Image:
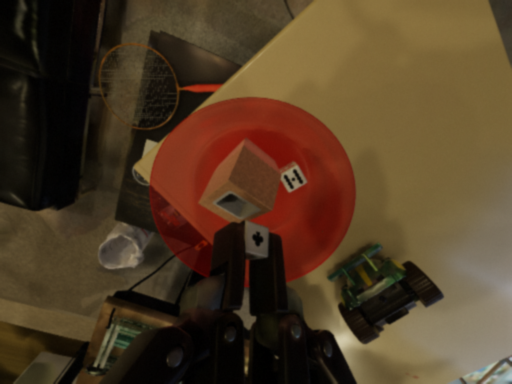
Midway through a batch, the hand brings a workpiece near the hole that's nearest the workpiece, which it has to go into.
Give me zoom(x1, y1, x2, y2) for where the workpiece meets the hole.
zoom(200, 160, 320, 280)
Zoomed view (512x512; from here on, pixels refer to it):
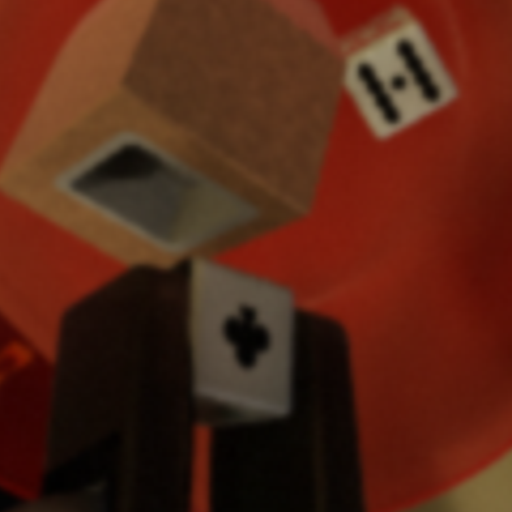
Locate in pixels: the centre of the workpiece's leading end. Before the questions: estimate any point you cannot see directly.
[207, 282]
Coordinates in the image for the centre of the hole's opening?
[153, 197]
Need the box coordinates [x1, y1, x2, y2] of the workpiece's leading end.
[117, 251, 297, 308]
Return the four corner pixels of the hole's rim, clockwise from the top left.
[66, 185], [135, 138], [245, 211], [168, 248]
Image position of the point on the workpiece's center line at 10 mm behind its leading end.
[199, 361]
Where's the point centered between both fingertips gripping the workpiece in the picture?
[205, 317]
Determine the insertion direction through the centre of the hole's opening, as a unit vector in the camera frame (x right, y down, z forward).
[0.25, -0.77, 0.58]
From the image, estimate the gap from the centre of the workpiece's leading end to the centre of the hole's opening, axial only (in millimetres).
7.8 mm
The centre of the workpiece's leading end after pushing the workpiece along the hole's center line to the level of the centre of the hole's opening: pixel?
[223, 231]
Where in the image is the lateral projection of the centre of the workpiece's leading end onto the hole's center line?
[134, 248]
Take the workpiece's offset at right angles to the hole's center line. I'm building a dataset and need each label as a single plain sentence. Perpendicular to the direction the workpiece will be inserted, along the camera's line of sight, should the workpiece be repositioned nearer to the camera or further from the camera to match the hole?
It should be repositioned nearer to the camera.
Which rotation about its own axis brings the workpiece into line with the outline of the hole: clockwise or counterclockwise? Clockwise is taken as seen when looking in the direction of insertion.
counterclockwise
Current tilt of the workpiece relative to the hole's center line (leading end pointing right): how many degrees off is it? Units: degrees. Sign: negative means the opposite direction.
-12
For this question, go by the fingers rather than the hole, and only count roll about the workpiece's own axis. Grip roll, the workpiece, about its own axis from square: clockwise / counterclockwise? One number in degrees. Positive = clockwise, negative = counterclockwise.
7
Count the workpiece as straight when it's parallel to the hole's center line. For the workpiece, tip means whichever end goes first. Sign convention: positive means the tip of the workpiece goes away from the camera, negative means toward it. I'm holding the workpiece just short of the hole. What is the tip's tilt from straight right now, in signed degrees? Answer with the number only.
-7
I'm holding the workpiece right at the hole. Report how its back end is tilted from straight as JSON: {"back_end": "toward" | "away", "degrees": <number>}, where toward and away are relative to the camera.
{"back_end": "away", "degrees": 7}
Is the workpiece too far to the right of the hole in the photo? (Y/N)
Y
